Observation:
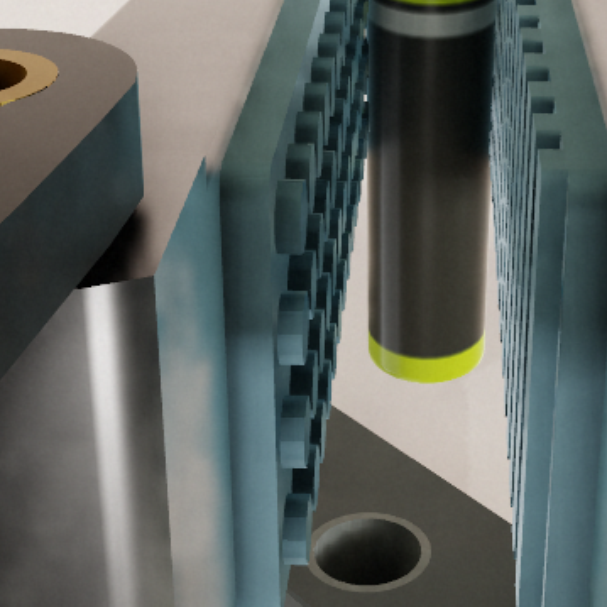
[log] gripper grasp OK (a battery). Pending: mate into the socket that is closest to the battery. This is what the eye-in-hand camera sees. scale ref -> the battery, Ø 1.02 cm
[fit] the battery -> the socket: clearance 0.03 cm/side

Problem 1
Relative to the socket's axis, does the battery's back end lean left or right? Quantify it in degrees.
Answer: 0.3° right
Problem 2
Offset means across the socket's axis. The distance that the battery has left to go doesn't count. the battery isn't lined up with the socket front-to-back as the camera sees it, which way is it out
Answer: forward, toward the camera
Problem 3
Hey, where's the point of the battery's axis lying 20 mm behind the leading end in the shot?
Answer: (429, 154)
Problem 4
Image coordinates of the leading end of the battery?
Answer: (425, 352)
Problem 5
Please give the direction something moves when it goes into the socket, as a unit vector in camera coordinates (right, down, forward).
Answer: [0.00, 0.91, 0.41]
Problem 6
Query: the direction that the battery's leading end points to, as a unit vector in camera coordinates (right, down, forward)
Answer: [-0.01, 0.86, 0.51]
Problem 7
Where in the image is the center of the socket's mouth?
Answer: (367, 550)
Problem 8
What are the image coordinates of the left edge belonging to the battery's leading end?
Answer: (367, 352)
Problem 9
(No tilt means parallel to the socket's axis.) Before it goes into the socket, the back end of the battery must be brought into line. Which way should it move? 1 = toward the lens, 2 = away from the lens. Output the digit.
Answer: 2
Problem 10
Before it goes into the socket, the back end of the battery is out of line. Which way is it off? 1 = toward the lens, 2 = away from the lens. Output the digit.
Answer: 1
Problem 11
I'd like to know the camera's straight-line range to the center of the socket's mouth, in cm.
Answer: 15.5 cm
